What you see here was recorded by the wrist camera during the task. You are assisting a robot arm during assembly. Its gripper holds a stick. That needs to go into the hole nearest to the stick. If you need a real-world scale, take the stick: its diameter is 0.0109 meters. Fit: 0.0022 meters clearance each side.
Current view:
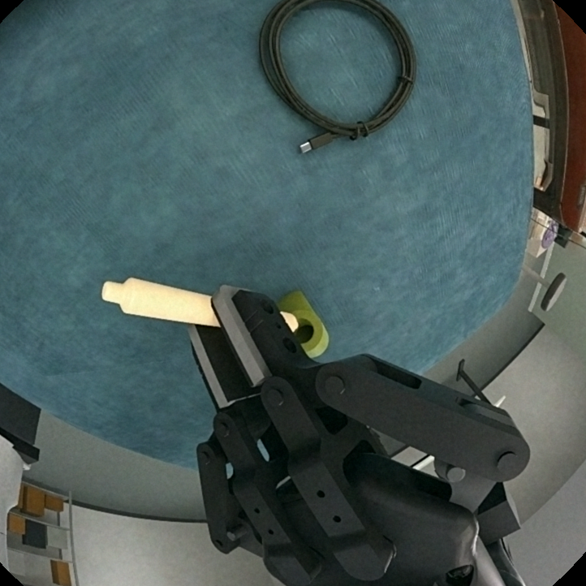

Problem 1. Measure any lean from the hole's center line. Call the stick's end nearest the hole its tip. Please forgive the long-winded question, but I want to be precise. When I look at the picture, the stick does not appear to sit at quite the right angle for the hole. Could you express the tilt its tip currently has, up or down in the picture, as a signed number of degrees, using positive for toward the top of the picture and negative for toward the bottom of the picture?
+4.1°

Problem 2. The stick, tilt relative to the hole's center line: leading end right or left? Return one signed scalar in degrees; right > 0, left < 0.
22.6

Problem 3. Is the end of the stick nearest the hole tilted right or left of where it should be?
right

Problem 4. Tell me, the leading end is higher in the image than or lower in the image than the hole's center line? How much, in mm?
0.3 mm higher

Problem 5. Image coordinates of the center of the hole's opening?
(301, 330)

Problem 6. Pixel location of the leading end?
(295, 325)

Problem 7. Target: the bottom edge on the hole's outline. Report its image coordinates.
(301, 343)

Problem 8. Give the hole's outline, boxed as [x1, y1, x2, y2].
[288, 318, 313, 343]

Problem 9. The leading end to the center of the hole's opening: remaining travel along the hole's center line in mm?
Unclear from nearly end-on: about 9 to 26 mm. A side view would settle it.

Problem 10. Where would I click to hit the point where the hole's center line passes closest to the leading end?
(295, 325)

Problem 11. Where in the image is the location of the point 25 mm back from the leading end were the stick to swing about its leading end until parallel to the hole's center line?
(284, 314)

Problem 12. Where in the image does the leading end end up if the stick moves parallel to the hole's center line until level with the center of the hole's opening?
(301, 330)
